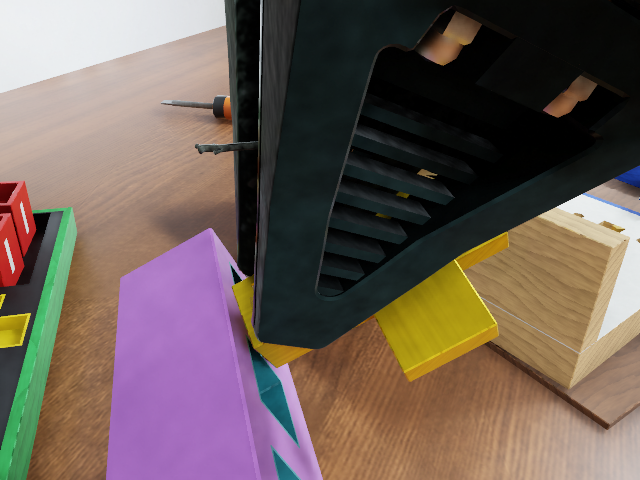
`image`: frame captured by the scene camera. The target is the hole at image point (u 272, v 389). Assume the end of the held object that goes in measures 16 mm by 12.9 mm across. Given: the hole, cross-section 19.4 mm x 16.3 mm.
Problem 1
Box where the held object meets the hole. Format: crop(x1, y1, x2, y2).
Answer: crop(120, 130, 470, 480)
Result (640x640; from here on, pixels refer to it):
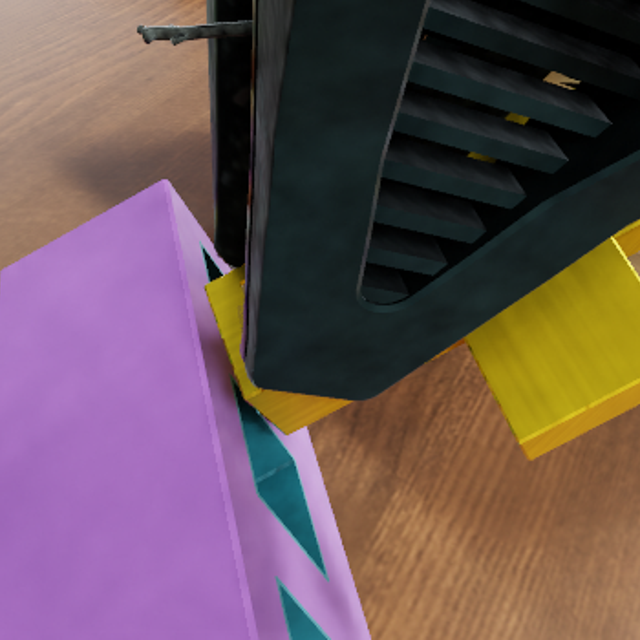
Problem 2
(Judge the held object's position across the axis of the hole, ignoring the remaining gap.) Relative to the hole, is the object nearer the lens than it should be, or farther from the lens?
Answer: Nearer
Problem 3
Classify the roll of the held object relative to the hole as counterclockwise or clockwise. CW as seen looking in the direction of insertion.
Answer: counterclockwise
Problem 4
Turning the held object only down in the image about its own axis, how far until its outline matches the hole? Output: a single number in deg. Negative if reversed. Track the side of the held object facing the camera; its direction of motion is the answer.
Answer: -22
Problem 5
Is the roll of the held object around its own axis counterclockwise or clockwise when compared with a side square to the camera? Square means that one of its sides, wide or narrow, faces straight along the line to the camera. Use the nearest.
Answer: clockwise
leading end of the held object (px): (244, 361)
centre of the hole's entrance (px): (278, 475)
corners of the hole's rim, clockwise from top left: (232, 379), (294, 460), (326, 577), (258, 493)
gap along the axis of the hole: 3.0 mm
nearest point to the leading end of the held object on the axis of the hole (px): (300, 462)
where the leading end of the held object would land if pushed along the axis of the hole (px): (221, 374)
